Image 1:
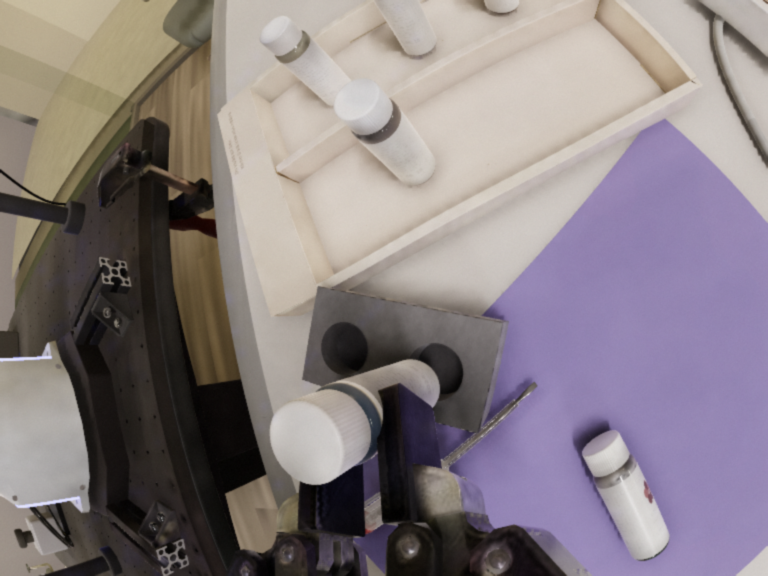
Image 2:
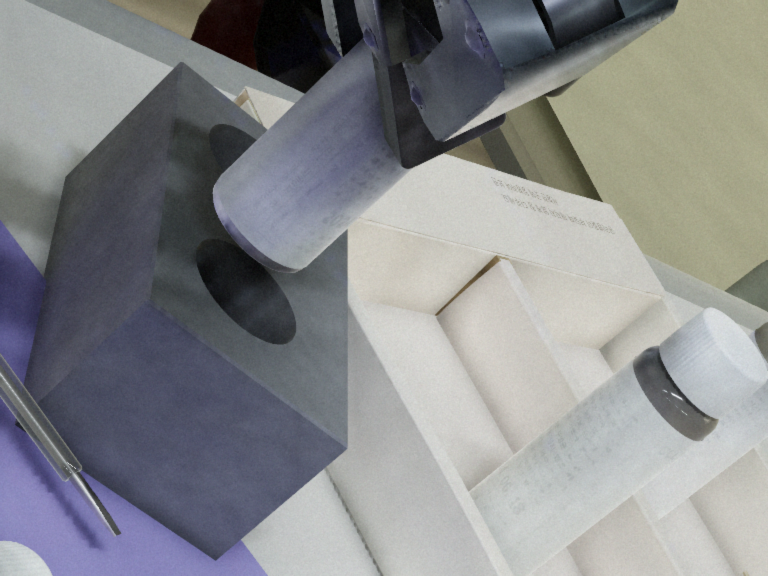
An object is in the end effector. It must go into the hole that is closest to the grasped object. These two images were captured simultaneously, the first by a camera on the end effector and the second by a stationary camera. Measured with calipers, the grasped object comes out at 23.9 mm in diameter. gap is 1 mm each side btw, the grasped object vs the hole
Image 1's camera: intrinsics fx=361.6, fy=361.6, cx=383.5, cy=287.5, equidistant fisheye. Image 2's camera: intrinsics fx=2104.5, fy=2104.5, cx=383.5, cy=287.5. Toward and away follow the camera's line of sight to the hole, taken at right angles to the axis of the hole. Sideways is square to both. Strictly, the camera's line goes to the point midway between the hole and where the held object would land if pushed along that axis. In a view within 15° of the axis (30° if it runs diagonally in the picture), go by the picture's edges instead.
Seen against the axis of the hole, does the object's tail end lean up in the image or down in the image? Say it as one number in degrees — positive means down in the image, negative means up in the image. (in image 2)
0

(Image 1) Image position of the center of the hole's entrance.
[434, 372]

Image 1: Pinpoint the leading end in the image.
[413, 386]

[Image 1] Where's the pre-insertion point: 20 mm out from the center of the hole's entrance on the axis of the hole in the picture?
[420, 379]

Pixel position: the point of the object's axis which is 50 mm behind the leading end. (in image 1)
[358, 416]

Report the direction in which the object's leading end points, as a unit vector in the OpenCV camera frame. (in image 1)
[0.39, 0.07, 0.92]

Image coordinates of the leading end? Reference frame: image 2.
[255, 229]

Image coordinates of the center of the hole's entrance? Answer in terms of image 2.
[246, 291]

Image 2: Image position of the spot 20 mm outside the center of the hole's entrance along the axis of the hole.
[316, 226]

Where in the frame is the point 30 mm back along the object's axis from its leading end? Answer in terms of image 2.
[361, 129]

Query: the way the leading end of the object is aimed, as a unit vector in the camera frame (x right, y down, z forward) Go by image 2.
[-0.68, 0.61, 0.40]

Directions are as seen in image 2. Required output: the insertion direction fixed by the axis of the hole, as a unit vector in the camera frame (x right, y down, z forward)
[-0.69, 0.61, 0.39]

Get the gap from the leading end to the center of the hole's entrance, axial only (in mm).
9.1 mm

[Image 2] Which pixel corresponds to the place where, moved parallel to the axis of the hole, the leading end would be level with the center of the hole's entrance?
[223, 258]

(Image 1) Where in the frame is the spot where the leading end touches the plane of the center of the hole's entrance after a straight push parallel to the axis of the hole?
[420, 383]
